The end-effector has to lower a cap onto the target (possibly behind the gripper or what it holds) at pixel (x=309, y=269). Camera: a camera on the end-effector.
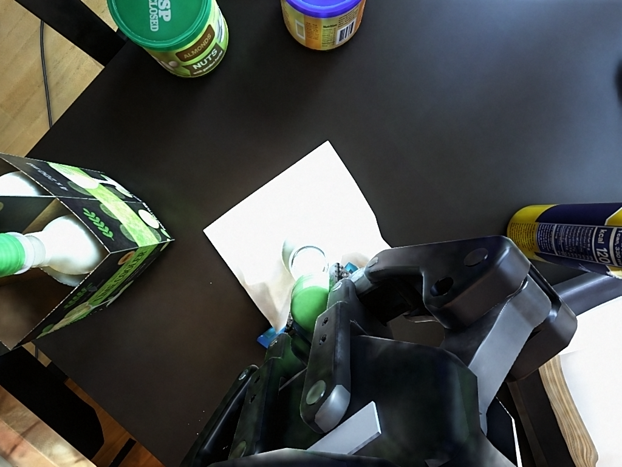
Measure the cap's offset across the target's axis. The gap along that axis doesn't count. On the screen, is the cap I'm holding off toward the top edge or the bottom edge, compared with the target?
bottom
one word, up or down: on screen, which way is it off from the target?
down
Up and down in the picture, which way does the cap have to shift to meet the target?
Up
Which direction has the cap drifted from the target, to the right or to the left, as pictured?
It has drifted to the right.
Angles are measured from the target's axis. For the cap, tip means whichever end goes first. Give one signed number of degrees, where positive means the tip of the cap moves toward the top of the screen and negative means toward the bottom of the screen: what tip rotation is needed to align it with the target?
-10
